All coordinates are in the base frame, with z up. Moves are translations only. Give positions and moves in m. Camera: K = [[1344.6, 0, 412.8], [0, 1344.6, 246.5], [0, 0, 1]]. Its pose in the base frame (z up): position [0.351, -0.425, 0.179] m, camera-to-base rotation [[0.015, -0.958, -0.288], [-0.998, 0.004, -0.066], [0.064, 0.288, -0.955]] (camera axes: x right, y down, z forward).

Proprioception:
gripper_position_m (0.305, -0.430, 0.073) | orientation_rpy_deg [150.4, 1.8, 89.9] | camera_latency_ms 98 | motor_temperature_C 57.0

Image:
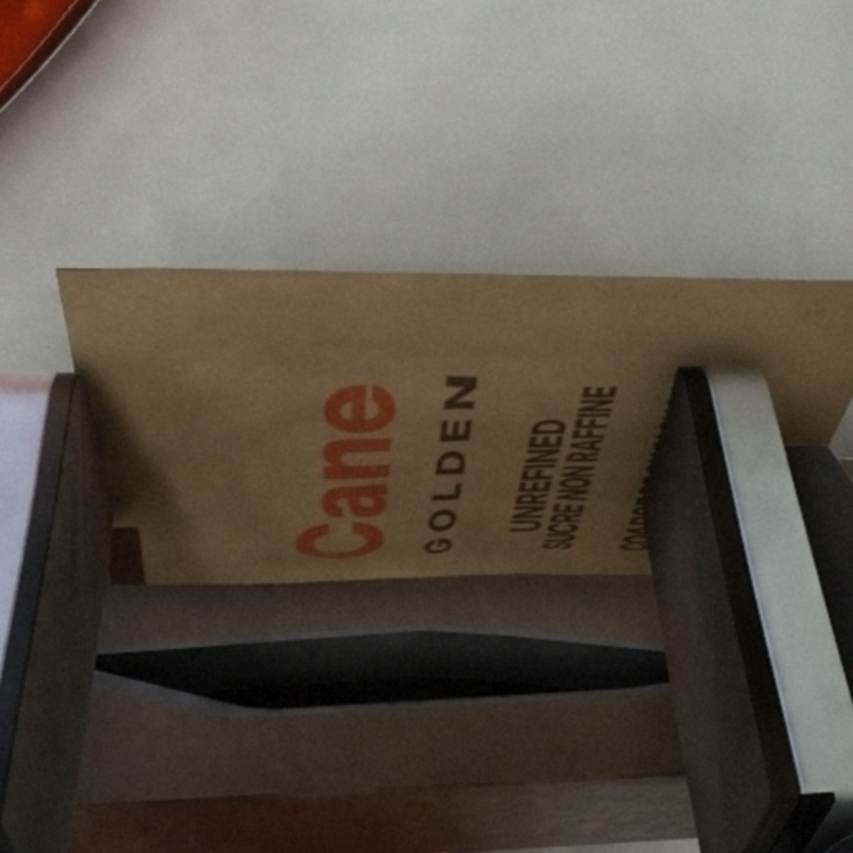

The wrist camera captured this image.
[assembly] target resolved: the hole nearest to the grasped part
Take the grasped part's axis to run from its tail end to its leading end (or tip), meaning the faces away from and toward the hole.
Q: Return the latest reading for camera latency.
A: 98 ms

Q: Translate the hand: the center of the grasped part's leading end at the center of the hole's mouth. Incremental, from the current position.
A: (-0.013, 0.001, -0.005)
